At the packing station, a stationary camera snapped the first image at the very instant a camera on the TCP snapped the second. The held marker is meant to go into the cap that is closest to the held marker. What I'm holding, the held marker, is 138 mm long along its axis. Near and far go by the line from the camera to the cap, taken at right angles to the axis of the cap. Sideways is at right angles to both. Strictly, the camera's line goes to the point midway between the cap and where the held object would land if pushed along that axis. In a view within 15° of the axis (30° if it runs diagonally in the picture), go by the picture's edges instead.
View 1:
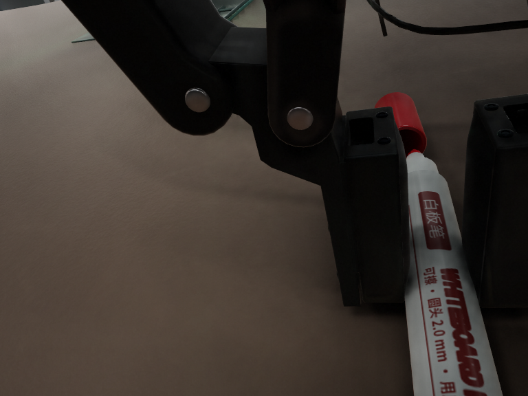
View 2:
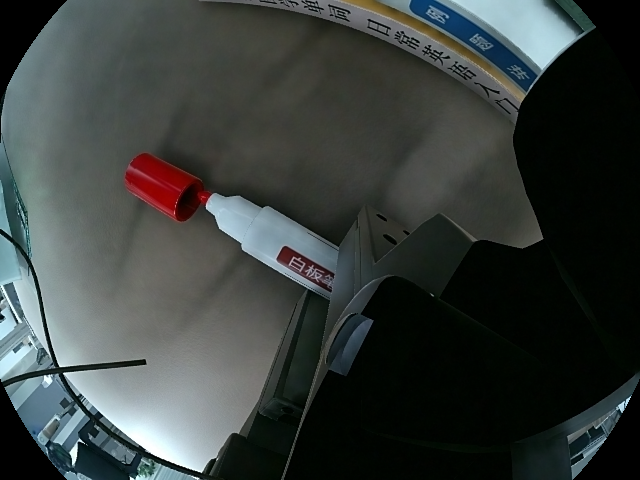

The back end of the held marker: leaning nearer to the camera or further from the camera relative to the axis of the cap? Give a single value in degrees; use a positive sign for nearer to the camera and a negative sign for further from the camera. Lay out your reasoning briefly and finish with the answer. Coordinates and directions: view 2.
If it were straight, the held marker would be seen about 62° from end-on
It's seen about 62° from end-on
Its back end leans 62 - 62 = 0°
=> 0

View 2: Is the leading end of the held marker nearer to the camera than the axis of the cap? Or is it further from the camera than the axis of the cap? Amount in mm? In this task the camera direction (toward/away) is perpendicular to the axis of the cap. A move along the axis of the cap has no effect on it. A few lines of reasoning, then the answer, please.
View 2: leading end at (198, 193), cap at (190, 201)
View 1: leading end at (413, 150), cap at (403, 145)
Let g be the gap along the axis, d the offset away from view 2's camera, and s the offset downward in view 2
s ≈ -3.8 mm
In view 2 it looks 1.4 mm out along the axis: 0.87 g + 0.49 d + 0.01 s = 1.4
In view 1 it looks 3.0 mm across the axis (right is positive): -0.6 d - 0.8 s = 3.0
Solving: g = 1.6 mm, d = 0.1 mm
=> further, 0.1 mm

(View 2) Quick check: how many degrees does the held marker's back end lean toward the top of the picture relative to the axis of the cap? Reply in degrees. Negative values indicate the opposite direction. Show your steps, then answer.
Leading end at (198, 193)
50 mm back along its center line: (323, 267)
If it were straight, that would be at (328, 259)
The difference has a component of 9.6 px toward the bottom of the picture
At about 3.09 px/mm, that's 9.6 / 3.09 = 3.1 mm
Its back end leans asin(3.1 / 50) = 4° that way, so its leading end points toward the top of the picture
=> -4

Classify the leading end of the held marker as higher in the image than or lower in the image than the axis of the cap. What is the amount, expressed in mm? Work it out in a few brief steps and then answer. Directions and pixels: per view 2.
Leading end at (198, 193), cap at (190, 201)
Gap along the axis ≈ 1.7 mm
Pushed straight in, it lands at (195, 191)
Its miss has a component of 10.9 px toward the top of the picture
Scale that way ≈ 2.86 px/mm
Offset = 10.9 / 2.86 = 3.8 mm
=> higher, 3.8 mm
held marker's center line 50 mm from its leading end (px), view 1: (430, 245)
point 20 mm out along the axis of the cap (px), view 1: (411, 176)
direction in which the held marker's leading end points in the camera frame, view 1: [0.18, -0.61, 0.77]
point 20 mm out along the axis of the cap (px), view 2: (236, 226)
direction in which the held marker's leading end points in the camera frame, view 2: [-0.86, -0.50, -0.05]
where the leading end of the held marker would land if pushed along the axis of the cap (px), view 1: (413, 148)
